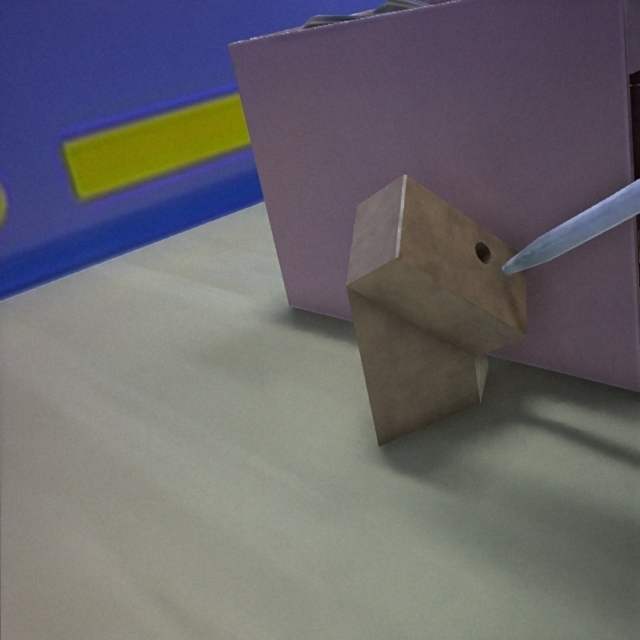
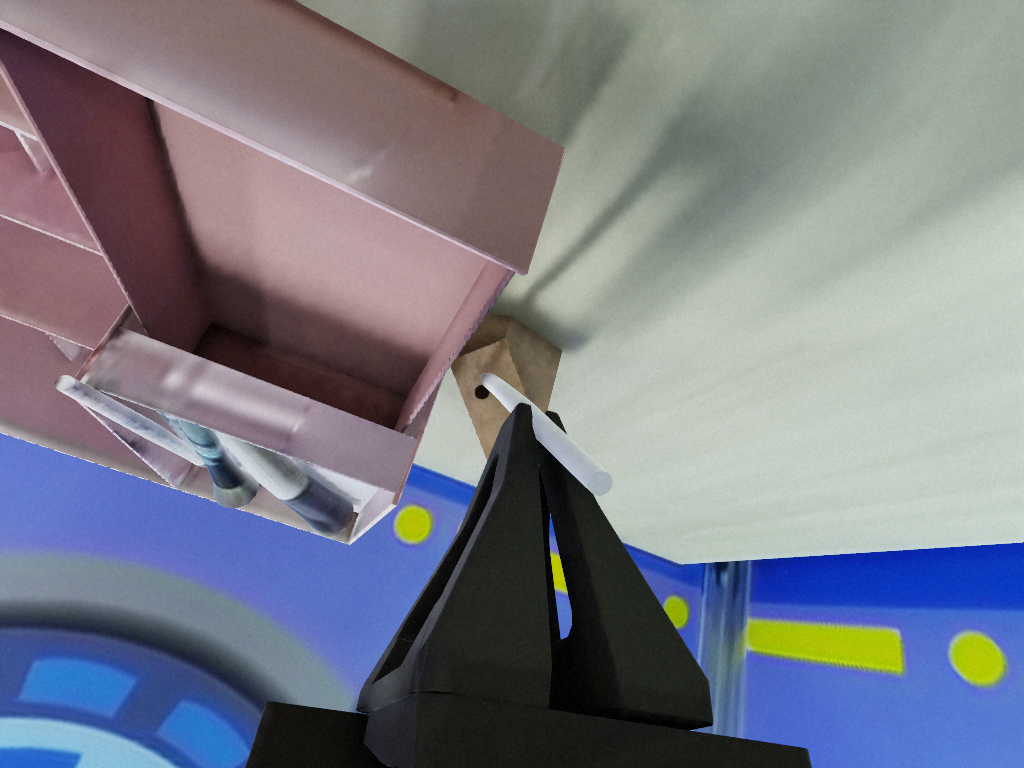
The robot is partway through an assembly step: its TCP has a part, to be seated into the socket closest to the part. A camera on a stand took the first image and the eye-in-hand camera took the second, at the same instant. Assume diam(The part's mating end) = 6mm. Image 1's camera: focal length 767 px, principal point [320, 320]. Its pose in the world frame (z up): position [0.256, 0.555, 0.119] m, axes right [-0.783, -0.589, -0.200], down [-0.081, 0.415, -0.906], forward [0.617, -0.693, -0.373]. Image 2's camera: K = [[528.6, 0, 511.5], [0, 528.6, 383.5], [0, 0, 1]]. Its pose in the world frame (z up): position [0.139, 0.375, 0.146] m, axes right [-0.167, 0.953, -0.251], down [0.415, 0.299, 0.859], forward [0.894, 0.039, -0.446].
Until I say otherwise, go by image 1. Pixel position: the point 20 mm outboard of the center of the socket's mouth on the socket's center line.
[542, 223]

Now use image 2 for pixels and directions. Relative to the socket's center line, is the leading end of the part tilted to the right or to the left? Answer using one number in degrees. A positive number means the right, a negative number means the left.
-10

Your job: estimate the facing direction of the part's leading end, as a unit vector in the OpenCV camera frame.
[-0.21, -0.15, 0.97]

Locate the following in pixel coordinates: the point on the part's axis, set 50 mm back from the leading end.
[506, 396]

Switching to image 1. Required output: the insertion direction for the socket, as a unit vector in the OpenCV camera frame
[-0.62, 0.33, 0.72]

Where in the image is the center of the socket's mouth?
[483, 253]

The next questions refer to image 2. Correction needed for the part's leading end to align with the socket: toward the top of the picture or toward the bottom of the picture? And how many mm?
Down, 7 mm

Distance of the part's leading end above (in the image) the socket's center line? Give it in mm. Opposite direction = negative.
7

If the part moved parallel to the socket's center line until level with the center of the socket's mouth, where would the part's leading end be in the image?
[484, 376]

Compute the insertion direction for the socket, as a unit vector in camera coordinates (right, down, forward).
[-0.04, 0.00, 1.00]

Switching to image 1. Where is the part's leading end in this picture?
[506, 269]

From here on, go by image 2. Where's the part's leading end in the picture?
[484, 376]

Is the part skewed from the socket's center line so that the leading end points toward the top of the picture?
Yes

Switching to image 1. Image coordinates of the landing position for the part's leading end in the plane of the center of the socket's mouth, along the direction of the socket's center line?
[498, 273]

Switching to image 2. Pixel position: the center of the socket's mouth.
[481, 392]

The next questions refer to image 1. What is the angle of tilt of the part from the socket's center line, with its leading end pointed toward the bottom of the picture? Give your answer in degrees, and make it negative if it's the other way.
4

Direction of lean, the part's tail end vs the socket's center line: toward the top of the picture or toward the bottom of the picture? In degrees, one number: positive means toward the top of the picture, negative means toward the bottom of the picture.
4

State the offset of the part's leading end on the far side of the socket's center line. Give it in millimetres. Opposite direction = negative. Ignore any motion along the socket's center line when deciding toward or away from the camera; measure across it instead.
2
